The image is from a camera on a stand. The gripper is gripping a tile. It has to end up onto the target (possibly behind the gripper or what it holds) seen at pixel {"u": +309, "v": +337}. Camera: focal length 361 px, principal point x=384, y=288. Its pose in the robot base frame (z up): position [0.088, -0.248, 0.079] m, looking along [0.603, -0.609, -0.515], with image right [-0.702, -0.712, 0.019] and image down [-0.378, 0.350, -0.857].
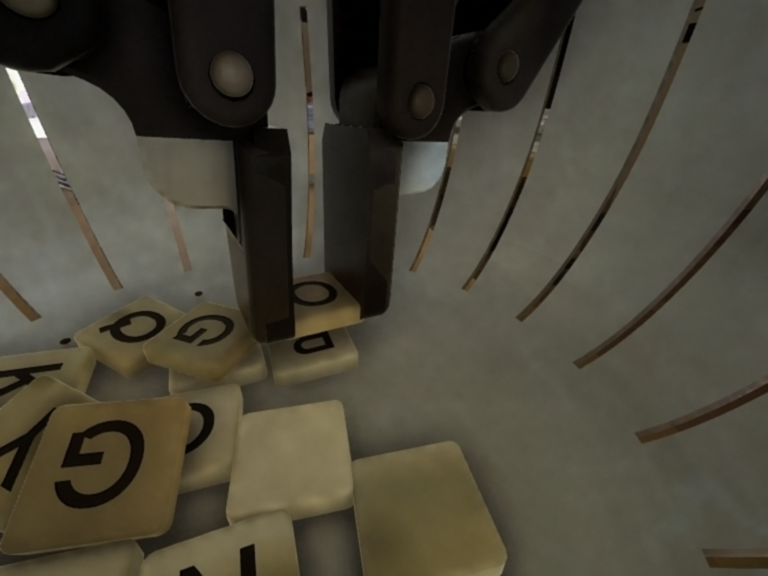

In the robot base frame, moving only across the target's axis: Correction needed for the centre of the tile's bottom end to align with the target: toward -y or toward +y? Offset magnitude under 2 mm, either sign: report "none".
none
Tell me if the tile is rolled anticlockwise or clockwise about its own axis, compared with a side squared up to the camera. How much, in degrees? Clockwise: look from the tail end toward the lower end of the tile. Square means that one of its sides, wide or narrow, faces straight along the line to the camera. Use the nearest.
Anticlockwise, 20°
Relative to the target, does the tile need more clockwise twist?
Yes.
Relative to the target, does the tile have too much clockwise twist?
No.
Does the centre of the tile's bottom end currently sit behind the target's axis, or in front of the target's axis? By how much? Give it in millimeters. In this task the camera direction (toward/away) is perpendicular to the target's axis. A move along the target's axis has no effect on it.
Behind, 1.1 mm
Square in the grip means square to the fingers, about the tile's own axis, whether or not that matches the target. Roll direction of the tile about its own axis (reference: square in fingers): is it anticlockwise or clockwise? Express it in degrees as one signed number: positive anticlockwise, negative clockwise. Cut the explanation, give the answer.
1
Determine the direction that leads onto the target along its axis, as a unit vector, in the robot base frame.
[0.00, 0.00, -1.00]
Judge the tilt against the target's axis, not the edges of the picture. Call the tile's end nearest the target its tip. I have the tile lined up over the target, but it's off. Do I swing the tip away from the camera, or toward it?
Away from the camera.
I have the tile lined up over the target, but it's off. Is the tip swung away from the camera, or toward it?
Toward the camera.
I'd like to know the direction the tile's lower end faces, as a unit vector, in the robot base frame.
[0.00, 0.09, -1.00]
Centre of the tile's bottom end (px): x=311, y=310
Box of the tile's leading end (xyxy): [259, 286, 366, 343]
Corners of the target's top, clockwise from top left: x=263, y=323, x=337, y=308, x=360, y=353, x=273, y=375
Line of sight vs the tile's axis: 59°
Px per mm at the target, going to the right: 4.3
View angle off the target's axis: 52°
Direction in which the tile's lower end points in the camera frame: [-0.08, 0.88, 0.46]
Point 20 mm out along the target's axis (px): x=300, y=261
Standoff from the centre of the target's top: 6.9 mm
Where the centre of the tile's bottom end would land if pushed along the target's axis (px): x=313, y=334
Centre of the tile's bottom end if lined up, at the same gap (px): x=306, y=313
